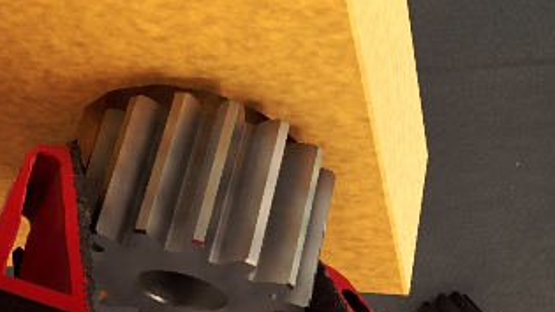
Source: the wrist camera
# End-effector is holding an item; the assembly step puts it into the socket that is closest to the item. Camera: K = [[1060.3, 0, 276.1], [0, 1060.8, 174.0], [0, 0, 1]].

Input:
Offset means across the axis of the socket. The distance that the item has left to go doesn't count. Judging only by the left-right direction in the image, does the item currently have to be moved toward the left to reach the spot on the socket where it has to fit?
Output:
Yes
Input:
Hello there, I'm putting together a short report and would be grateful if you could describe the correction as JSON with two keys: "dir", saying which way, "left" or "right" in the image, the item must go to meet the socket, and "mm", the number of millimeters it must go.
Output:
{"dir": "left", "mm": 3.6}
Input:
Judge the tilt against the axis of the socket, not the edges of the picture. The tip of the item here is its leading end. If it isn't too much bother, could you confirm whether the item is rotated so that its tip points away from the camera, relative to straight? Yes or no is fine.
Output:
No
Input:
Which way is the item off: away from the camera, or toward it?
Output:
toward
